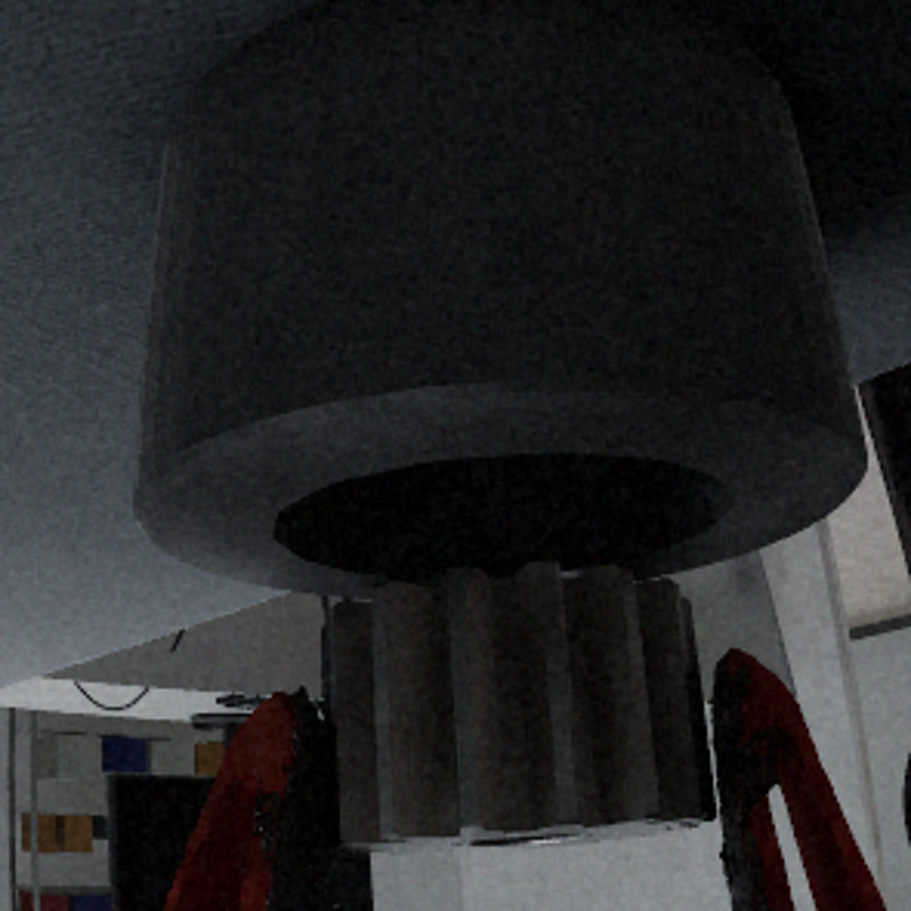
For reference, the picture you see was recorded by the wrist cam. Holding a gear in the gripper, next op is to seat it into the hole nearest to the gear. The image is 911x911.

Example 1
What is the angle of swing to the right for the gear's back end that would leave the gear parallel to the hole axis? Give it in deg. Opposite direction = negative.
0

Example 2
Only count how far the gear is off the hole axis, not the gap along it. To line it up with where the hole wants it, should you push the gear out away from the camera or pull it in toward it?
Pull in

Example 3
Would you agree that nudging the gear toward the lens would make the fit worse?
No

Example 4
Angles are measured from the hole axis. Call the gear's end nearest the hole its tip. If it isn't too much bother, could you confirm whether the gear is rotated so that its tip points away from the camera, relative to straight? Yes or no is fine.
Yes

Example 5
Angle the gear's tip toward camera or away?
toward

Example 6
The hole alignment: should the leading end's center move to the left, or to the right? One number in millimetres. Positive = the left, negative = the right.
0

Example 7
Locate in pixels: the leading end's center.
(506, 619)

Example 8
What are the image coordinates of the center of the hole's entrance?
(503, 529)

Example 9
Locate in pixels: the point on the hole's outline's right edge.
(729, 511)

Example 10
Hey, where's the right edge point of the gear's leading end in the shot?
(688, 604)

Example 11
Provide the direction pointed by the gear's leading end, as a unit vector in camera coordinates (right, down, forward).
[-0.08, -0.88, 0.47]

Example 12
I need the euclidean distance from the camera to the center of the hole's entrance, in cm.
9.9 cm

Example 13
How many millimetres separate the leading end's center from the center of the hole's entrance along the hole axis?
5 mm

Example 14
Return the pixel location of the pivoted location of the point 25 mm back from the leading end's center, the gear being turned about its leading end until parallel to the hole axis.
(522, 835)

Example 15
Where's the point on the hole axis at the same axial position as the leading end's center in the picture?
(506, 576)

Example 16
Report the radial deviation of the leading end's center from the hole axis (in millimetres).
23 mm
